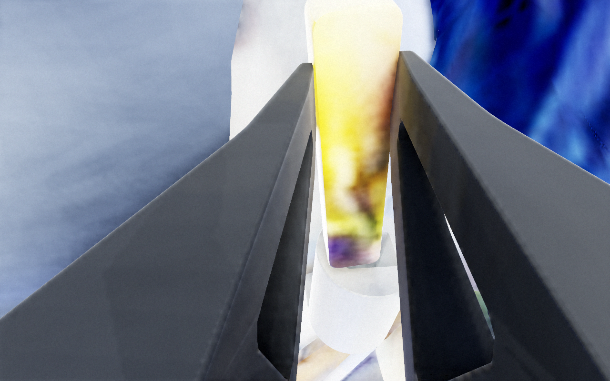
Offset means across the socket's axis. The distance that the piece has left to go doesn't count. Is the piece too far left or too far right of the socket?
left

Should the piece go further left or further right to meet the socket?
right

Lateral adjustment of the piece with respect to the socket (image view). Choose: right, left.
Right

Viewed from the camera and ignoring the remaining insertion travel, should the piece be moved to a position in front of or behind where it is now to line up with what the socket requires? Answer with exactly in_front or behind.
behind

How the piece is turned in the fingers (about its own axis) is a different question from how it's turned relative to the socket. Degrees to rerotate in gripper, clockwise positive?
+11°

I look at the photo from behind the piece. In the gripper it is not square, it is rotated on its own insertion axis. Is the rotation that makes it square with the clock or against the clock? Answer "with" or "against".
with

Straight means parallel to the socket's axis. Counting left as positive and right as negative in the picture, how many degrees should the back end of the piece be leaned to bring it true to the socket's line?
-8°

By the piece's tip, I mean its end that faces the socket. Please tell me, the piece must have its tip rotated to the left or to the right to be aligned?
To the left.

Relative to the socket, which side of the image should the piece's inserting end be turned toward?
Left
